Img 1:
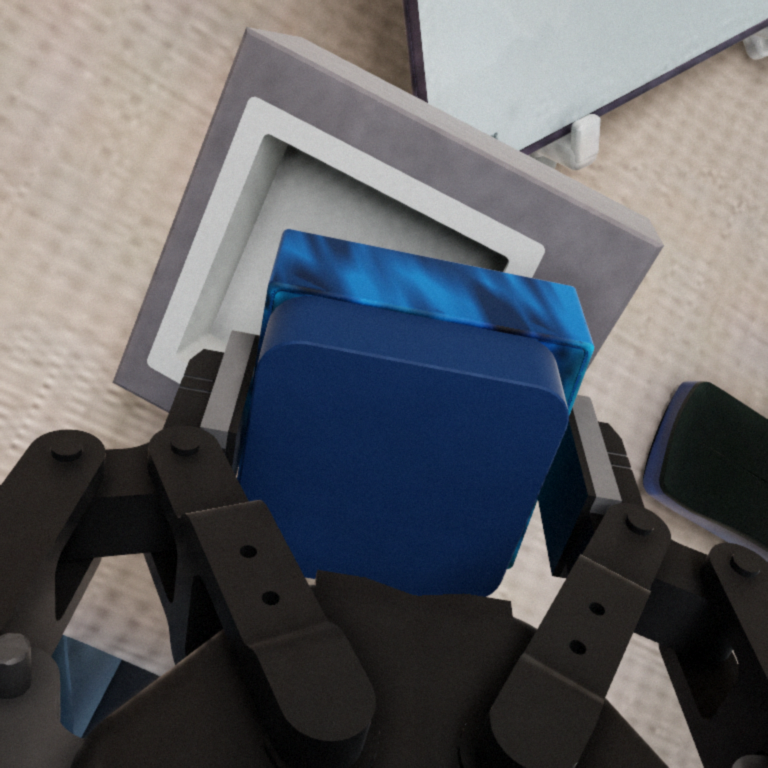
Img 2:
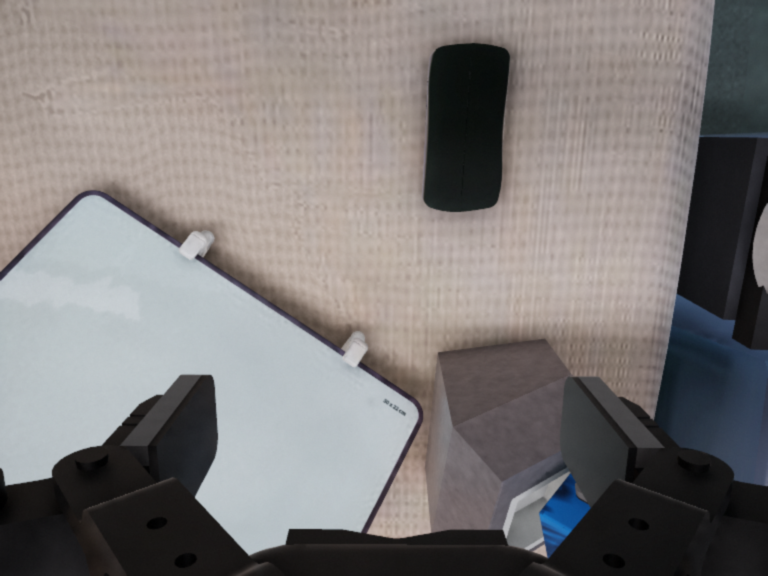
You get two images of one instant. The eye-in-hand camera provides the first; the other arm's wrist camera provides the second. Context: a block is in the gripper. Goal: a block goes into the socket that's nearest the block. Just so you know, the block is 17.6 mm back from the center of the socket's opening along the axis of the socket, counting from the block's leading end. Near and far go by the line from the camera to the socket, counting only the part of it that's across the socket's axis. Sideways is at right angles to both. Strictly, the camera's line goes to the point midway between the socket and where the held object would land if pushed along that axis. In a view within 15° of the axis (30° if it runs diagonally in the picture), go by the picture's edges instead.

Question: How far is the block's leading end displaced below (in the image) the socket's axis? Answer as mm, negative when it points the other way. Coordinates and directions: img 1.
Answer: +9.6

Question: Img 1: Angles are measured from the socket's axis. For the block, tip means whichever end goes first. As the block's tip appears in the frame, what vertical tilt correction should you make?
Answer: Tip tilted down

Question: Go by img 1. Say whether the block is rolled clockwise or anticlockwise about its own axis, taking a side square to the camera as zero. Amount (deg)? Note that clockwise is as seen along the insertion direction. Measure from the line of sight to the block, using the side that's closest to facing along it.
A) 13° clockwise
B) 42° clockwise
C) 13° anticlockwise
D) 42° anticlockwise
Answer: A

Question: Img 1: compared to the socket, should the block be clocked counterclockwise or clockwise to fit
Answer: clockwise

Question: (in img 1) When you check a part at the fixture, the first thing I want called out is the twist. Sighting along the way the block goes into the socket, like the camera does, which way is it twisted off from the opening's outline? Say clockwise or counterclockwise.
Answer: counterclockwise

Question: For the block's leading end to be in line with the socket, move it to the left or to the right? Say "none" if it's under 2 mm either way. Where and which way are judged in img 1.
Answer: left

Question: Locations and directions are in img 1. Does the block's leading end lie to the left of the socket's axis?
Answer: no

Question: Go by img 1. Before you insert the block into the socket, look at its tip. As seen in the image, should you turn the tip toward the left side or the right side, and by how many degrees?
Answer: The right side, 10 degrees

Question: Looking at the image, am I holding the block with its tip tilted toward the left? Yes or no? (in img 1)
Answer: Yes

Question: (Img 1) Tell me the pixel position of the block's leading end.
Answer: (404, 378)

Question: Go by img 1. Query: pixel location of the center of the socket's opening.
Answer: (336, 316)

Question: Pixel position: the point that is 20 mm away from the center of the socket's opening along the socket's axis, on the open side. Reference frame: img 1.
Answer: (314, 336)

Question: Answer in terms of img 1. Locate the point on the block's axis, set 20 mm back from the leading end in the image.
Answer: (404, 430)

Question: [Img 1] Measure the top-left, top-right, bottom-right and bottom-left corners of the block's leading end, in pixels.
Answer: (283, 224), (589, 288), (502, 501), (245, 455)

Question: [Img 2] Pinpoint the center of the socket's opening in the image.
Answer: (546, 510)

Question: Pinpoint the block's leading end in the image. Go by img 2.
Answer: (575, 509)

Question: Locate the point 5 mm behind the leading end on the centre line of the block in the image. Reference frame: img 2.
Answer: (582, 513)

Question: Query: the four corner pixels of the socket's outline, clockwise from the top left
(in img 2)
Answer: (518, 498), (596, 455), (569, 520), (497, 564)

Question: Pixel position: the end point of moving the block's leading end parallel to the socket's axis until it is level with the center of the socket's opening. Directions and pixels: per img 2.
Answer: (554, 488)

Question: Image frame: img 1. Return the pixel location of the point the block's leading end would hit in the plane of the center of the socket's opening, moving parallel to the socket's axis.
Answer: (417, 357)

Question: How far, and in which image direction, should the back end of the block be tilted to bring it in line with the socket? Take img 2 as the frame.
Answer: 18° to the left

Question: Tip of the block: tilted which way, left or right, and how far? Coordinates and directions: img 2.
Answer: 18° to the left
